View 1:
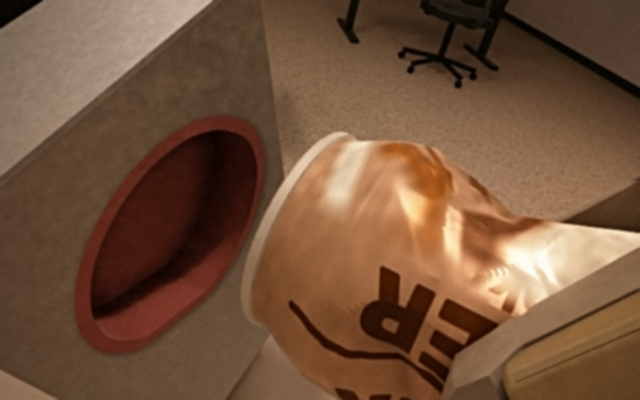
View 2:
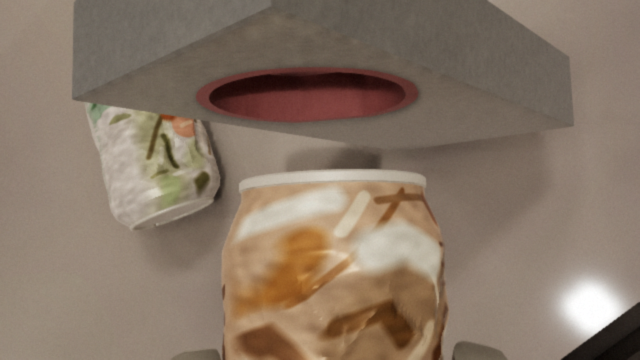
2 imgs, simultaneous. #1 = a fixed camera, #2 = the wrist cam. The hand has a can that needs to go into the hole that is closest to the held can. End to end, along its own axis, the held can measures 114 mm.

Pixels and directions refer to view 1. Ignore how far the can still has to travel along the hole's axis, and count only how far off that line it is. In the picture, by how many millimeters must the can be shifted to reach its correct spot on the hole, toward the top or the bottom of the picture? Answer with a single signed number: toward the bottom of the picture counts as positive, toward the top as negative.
+17.3 mm
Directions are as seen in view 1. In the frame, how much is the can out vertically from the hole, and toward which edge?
17.3 mm, toward the top edge
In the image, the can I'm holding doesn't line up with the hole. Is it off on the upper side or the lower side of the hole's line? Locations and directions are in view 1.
upper
